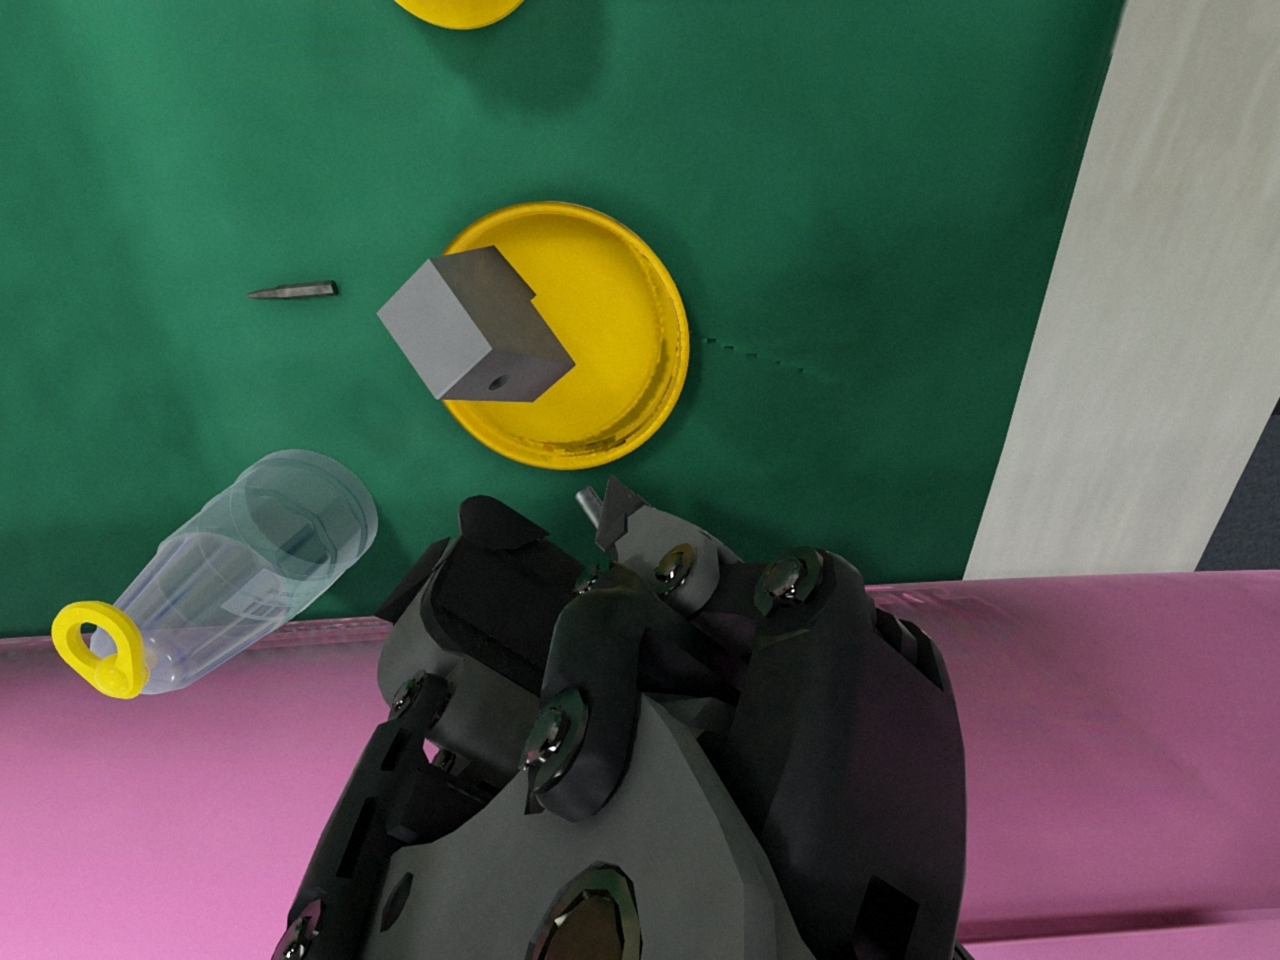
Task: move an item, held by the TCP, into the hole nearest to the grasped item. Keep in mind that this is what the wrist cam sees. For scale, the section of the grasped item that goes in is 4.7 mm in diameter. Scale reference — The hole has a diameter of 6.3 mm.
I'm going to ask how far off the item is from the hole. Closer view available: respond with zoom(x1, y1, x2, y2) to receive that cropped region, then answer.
zoom(450, 350, 660, 560)
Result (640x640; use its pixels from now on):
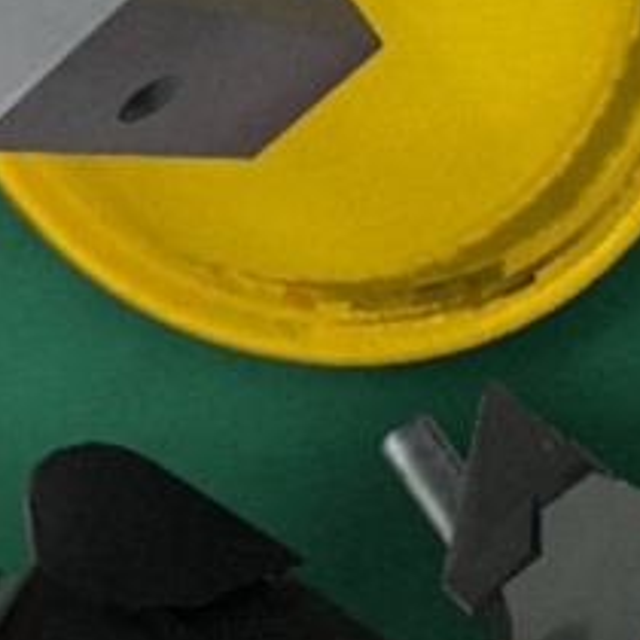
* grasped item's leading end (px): (402, 429)
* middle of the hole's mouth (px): (151, 98)
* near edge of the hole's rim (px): (143, 86)
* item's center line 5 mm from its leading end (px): (439, 480)
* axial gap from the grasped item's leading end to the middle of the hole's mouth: 33.0 mm
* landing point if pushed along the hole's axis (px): (166, 95)
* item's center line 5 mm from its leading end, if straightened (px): (438, 480)
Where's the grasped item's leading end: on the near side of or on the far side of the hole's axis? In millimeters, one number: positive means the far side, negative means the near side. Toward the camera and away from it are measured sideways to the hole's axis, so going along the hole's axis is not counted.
+1.2
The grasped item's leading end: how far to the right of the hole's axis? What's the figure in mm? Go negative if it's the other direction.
+1.1
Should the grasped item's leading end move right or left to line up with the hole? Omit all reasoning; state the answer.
left
